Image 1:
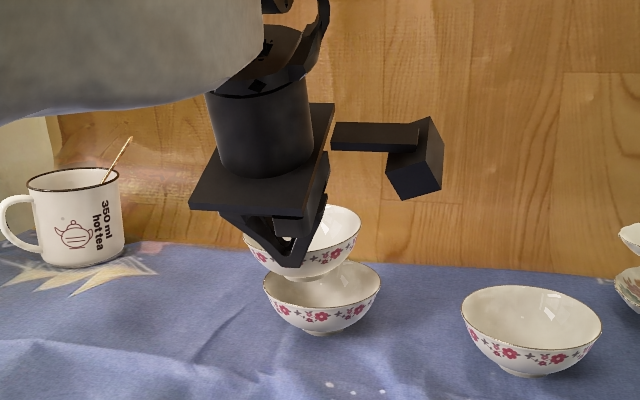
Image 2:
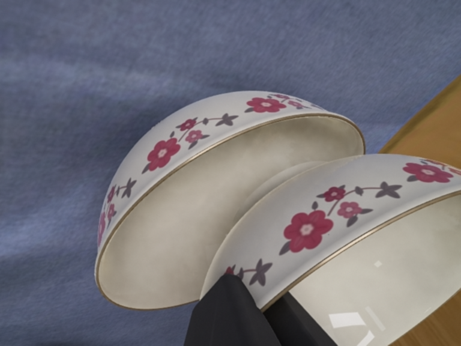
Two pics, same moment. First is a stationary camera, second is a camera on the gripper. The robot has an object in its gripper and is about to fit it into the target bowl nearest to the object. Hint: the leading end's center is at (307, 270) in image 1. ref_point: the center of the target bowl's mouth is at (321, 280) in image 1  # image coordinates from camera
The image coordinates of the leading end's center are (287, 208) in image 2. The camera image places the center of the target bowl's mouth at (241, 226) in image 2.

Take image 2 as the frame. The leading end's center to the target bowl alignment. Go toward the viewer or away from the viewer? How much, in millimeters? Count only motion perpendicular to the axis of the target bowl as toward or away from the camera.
2 mm away
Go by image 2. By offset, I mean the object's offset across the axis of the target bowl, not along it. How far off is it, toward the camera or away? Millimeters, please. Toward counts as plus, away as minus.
+2 mm
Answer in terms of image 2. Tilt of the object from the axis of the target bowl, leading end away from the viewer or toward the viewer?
away
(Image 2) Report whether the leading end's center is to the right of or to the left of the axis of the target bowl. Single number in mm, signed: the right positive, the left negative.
15
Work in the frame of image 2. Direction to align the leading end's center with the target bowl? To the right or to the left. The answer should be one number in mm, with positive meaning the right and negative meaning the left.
-15
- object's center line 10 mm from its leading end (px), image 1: (305, 258)
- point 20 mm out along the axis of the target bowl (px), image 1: (321, 256)
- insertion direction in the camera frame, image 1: [0.01, 0.95, 0.30]
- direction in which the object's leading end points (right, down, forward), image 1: [0.09, 0.93, 0.36]
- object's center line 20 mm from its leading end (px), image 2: (325, 261)
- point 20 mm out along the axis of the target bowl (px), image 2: (275, 280)
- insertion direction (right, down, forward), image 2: [-0.47, -0.72, 0.51]
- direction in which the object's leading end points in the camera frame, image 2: [-0.44, -0.67, 0.60]
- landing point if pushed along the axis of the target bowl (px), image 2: (279, 197)
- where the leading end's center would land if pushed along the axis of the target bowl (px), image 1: (307, 275)
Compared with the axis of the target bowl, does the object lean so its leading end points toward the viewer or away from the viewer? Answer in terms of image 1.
away
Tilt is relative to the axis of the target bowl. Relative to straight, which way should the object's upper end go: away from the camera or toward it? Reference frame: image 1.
Its upper end should go away from the camera.
